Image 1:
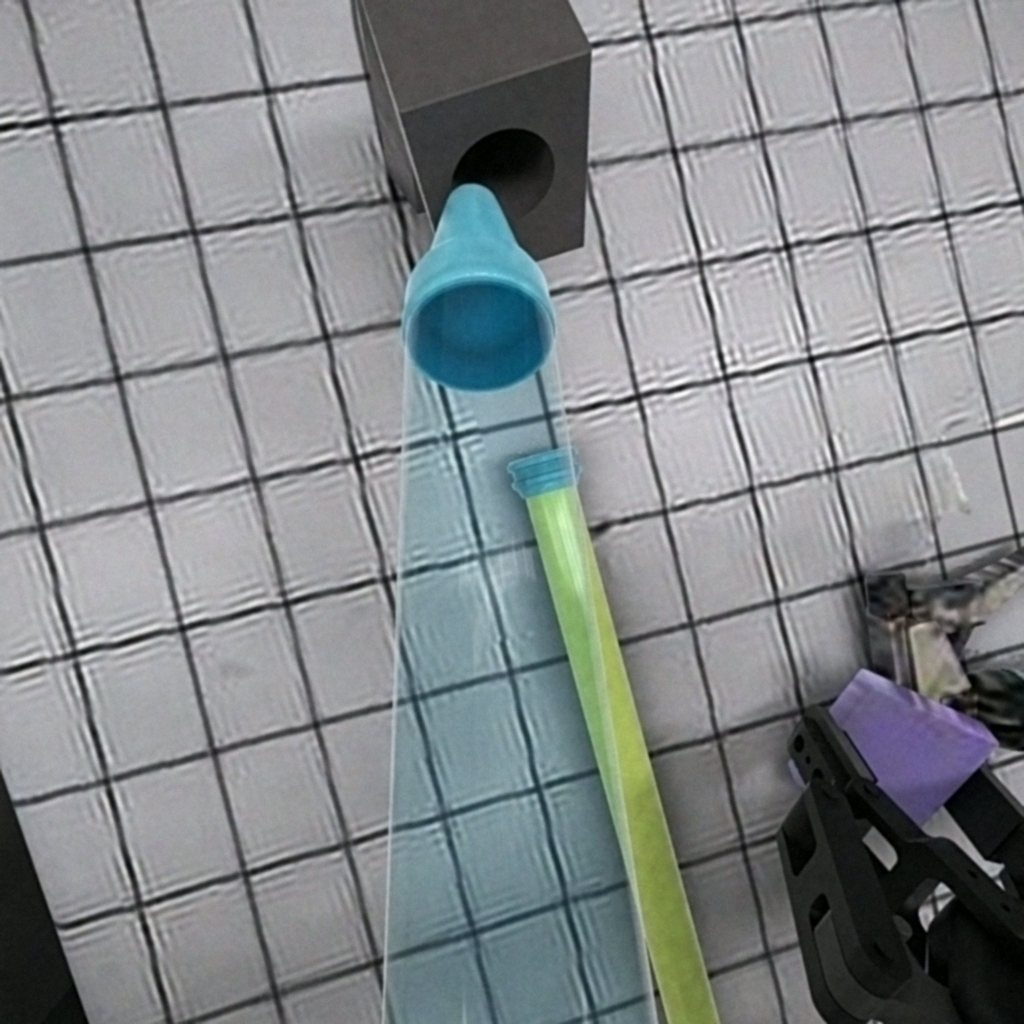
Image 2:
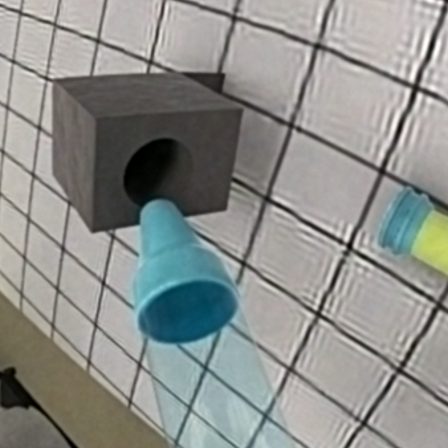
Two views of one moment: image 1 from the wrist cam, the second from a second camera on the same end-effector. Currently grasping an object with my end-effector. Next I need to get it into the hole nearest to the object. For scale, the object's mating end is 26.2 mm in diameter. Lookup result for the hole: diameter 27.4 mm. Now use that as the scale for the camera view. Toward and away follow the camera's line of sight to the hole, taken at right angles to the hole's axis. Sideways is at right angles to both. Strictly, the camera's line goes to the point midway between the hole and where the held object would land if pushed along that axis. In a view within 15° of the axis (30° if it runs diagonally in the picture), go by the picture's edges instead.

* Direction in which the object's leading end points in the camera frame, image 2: [-0.23, -0.72, 0.66]
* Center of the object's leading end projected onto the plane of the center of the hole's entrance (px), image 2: [147, 200]
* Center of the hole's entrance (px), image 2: [159, 174]
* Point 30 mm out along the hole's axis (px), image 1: [538, 273]
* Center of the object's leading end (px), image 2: [157, 211]
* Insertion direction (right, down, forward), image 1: [-0.29, -0.91, 0.30]

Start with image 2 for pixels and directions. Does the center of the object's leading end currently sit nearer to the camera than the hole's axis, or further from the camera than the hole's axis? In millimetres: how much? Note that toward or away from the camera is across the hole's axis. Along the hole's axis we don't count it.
4.9 mm further
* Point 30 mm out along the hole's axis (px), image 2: [200, 213]
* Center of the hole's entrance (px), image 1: [503, 181]

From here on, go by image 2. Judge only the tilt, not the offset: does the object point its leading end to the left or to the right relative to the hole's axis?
Right

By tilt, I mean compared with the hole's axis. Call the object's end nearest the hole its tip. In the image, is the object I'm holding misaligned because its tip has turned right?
Yes
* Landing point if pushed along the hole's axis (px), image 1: [462, 181]

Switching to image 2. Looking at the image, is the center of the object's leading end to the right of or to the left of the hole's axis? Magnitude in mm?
9.5 mm left

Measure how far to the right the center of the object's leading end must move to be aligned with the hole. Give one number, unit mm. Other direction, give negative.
9.5
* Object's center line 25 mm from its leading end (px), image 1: [476, 274]
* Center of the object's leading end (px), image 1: [472, 207]

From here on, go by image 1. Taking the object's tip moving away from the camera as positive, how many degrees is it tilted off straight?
14.3°

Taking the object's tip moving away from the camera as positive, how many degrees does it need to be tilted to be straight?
-14.3°

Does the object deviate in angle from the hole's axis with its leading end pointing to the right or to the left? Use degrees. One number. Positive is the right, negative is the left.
9.0

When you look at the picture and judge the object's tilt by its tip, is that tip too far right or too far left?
The tip is too far right.

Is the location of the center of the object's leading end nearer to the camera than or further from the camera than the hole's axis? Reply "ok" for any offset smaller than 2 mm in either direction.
Nearer

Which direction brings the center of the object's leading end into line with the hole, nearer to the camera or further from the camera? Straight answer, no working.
Further
